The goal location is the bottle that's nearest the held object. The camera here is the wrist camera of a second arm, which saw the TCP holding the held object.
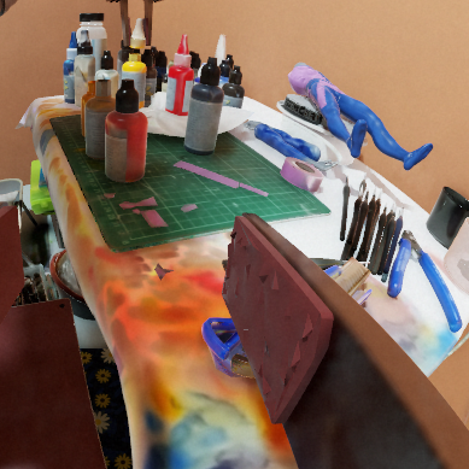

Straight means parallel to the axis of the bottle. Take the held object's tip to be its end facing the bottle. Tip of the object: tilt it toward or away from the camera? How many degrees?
Toward, 9.2°

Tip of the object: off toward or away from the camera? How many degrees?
Away, 9.2°
